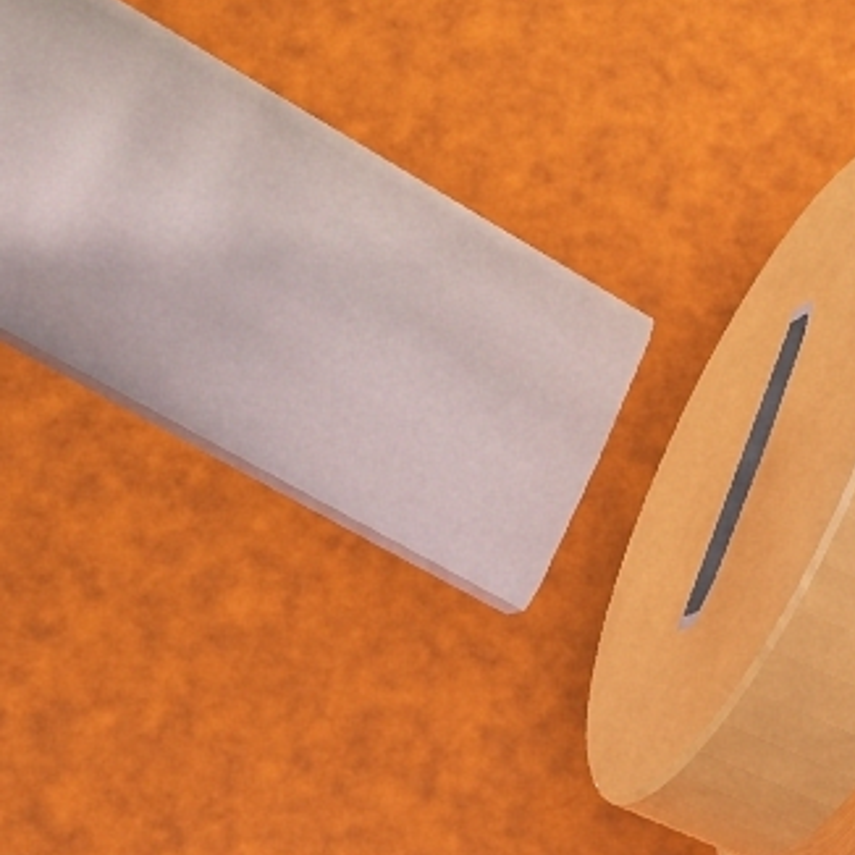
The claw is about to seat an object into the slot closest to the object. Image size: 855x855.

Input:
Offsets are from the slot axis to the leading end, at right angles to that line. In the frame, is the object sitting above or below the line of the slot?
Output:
Below
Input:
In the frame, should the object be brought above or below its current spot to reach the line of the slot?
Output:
Above
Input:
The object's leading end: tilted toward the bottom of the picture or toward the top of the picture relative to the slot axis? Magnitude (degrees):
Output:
down, 5.9°
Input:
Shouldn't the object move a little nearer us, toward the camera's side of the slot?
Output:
No
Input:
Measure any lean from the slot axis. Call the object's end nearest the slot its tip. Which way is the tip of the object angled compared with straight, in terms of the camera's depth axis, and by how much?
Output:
Away from the camera, 7.2°
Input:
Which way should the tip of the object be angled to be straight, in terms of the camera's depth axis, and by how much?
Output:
Toward the camera, 7.2°
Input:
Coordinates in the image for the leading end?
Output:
[586, 465]
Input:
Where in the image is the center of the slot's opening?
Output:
[749, 461]
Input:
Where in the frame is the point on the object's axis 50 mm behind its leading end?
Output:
[71, 165]
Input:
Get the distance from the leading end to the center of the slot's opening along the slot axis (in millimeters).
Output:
15.5 mm
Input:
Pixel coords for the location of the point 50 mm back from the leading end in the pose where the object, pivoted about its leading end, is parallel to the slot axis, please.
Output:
[33, 218]
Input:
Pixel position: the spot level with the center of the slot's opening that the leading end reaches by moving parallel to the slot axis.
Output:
[747, 537]
